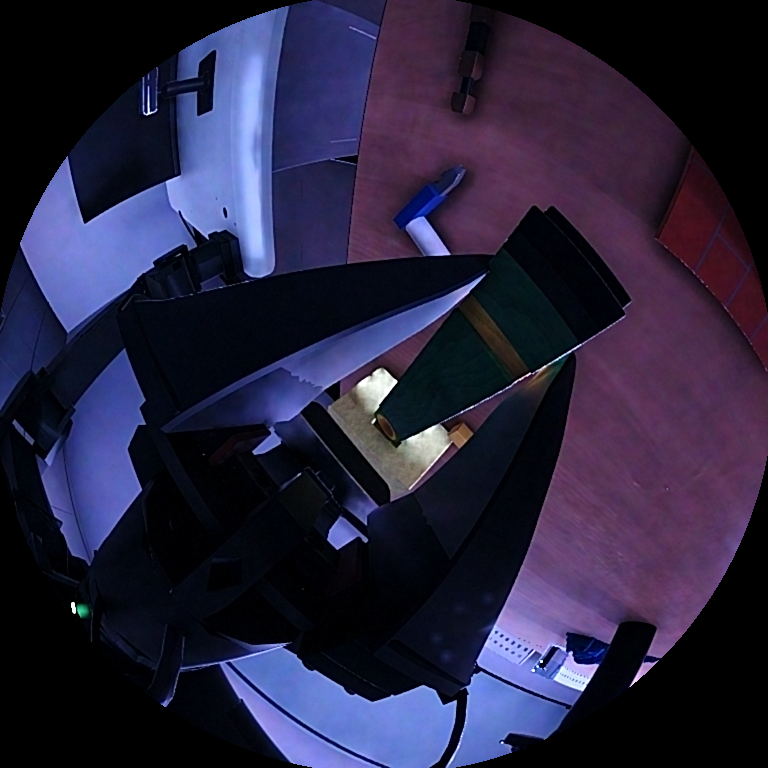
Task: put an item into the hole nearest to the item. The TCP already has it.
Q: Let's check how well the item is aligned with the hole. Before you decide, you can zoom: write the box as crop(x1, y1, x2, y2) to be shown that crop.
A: crop(300, 320, 460, 480)
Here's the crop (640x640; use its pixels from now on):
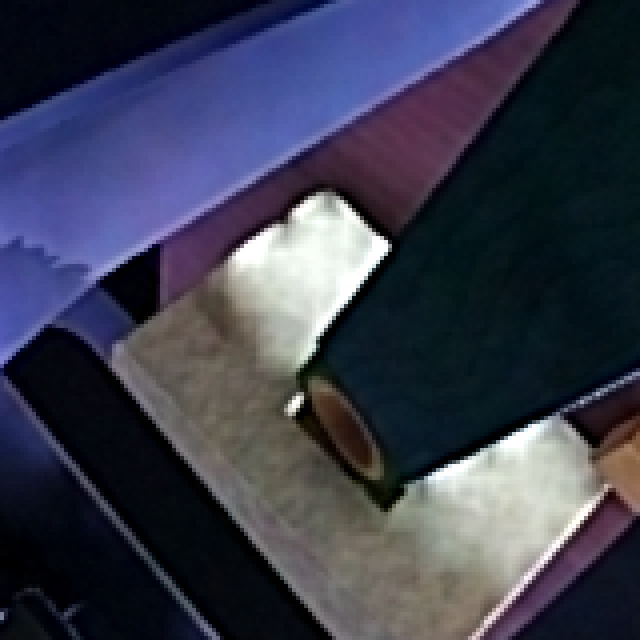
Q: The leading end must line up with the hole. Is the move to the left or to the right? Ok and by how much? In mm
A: right, 3 mm
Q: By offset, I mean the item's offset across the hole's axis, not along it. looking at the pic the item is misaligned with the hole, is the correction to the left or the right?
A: to the right
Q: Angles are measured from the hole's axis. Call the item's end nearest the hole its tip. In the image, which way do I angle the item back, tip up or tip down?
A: Tip down
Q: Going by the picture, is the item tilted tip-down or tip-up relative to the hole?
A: tip-up
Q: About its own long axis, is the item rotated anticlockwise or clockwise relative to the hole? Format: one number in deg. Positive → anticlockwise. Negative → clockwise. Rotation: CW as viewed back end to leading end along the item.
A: -8
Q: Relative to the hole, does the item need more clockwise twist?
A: No.
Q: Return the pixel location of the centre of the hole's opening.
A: [346, 450]
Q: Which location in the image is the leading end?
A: [340, 434]
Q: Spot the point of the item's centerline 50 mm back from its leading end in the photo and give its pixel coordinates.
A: [417, 373]
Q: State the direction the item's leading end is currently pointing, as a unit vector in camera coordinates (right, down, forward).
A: [-0.23, 0.34, 0.91]
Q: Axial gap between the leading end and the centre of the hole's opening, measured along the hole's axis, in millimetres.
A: 7 mm
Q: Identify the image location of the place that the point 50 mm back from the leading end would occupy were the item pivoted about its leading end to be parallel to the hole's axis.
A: [421, 320]
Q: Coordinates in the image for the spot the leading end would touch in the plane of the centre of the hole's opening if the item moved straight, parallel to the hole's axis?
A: [331, 447]
